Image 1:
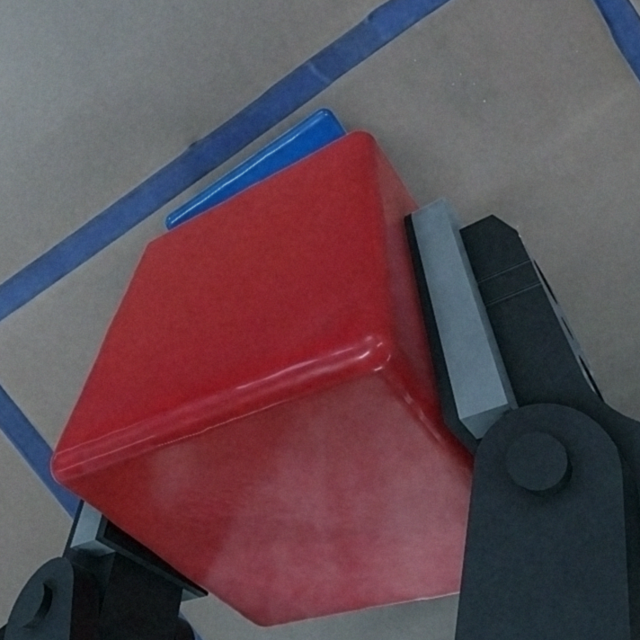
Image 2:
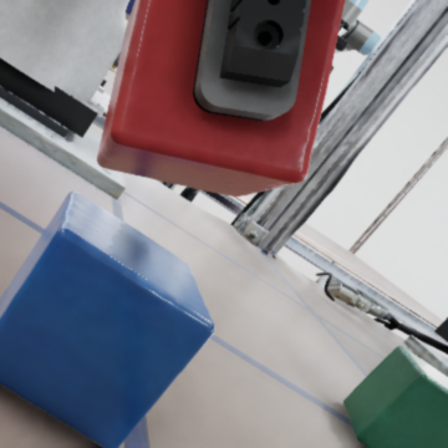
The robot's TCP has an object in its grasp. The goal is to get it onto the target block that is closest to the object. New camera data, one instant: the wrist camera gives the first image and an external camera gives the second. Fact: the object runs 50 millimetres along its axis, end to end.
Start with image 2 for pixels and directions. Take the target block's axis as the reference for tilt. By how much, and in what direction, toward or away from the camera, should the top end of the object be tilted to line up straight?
15° toward the camera
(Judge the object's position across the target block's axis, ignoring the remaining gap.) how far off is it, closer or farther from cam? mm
closer, 2.2 mm
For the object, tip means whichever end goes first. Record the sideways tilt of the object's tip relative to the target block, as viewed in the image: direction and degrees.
Right, 23°
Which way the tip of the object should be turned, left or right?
It should be turned to the left.
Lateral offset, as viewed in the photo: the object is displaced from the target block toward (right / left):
Left
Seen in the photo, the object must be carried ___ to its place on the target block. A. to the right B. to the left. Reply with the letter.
A
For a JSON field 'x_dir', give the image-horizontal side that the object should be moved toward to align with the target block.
right
